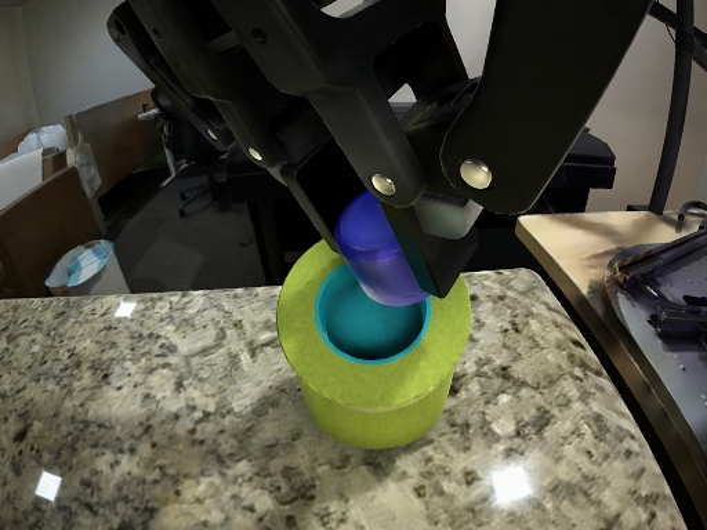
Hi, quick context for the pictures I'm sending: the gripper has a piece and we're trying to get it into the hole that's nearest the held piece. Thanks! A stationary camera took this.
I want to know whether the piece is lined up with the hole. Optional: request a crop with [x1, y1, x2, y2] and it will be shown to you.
[280, 140, 530, 390]
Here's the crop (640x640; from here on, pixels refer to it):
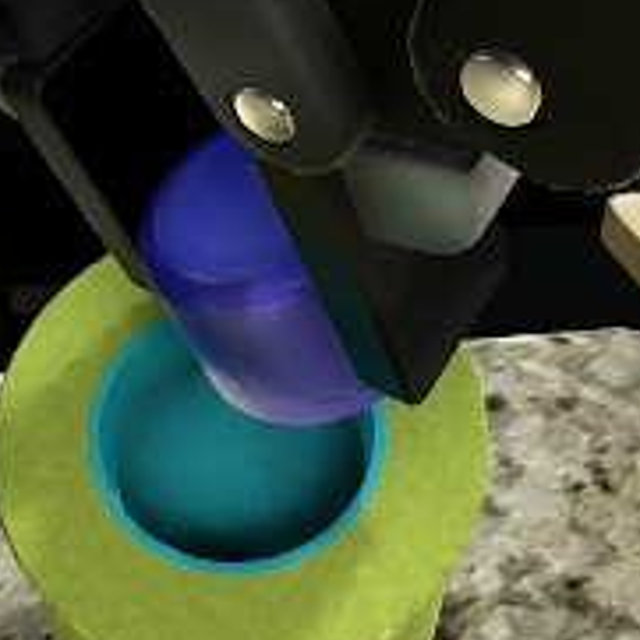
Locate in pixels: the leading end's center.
(319, 319)
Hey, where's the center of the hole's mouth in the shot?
(235, 427)
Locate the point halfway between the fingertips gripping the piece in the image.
(309, 278)
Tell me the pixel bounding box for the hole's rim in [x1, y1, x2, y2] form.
[99, 306, 374, 561]
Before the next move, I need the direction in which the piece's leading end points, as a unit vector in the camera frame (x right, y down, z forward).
[0.38, 0.59, 0.71]
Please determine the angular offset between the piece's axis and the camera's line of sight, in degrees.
41°
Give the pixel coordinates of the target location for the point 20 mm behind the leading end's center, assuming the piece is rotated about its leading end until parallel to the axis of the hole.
(324, 229)
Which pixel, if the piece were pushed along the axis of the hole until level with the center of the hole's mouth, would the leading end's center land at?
(317, 347)
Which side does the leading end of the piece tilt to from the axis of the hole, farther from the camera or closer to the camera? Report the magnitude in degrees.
Closer, 11°
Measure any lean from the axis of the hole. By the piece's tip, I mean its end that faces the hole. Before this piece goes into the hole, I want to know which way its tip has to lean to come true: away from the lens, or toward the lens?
Away from the lens
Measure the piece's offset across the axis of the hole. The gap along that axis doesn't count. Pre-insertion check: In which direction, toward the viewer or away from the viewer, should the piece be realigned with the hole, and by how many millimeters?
Toward the viewer, 11 mm
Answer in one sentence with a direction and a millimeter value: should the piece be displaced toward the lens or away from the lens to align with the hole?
It should be displaced 11 mm toward the lens.
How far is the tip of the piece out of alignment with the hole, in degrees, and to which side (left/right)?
17 degrees, right
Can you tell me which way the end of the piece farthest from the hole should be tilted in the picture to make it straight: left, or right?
Right
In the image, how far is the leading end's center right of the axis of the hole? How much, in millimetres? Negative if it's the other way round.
11
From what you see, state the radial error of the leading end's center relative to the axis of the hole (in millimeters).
15 mm
